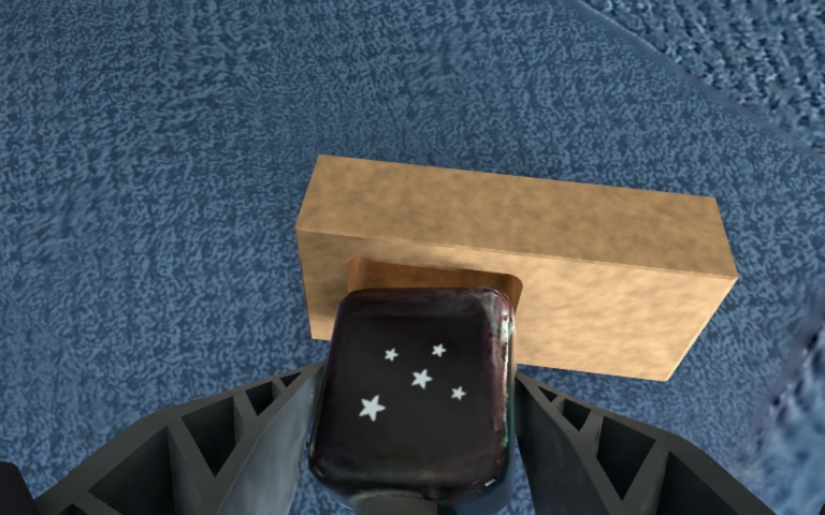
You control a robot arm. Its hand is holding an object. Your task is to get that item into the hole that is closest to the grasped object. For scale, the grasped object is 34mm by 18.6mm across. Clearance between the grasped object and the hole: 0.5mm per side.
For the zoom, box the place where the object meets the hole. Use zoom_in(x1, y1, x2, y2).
zoom_in(240, 115, 640, 515)
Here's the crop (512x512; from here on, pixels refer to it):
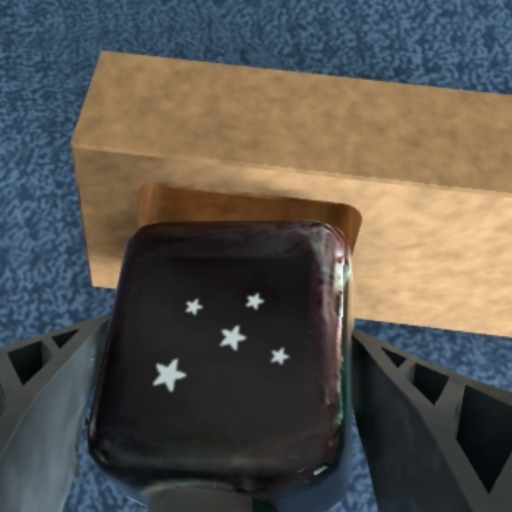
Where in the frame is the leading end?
(243, 251)
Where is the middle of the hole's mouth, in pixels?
(245, 232)
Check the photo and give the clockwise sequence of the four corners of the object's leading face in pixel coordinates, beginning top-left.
(127, 220), (344, 217), (352, 280), (157, 279)
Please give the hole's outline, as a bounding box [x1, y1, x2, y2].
[135, 179, 366, 279]
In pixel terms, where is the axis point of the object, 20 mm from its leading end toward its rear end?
(229, 371)
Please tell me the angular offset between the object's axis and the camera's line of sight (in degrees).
59.1
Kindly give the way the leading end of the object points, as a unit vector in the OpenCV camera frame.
[0.11, -0.81, 0.58]
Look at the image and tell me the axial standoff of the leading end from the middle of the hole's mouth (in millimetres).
3.8
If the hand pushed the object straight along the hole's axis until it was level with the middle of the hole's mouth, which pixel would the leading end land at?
(245, 232)
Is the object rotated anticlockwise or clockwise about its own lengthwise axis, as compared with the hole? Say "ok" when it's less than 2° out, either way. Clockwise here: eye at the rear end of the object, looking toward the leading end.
anticlockwise
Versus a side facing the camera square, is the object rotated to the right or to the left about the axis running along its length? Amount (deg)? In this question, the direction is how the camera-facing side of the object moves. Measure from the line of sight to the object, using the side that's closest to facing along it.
13.0° left
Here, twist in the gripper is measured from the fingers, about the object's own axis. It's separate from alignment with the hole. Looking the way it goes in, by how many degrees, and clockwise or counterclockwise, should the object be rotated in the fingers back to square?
It should be rotated 12.3° clockwise back to square.
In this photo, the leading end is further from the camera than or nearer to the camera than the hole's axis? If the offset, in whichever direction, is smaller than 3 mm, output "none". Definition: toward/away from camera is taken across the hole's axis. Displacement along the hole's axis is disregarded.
none
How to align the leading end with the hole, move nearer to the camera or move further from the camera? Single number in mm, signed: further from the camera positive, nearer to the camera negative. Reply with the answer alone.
0.0
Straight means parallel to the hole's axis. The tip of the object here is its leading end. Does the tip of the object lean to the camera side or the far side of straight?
It leans to the camera side, by 5.6°.
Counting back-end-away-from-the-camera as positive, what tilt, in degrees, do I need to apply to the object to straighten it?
-5.6 degrees
